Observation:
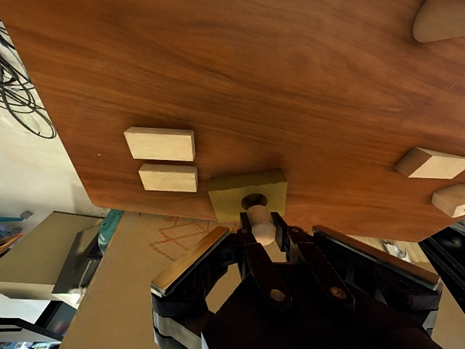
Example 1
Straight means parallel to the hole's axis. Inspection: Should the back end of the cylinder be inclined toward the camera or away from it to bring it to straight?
The back end should be inclined 16.5° away from the camera.
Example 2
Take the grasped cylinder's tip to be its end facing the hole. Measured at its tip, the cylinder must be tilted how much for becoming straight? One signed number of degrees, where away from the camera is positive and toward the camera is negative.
-16.5°
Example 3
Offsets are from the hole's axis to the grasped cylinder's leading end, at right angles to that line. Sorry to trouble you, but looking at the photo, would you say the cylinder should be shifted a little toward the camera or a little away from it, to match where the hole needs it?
toward
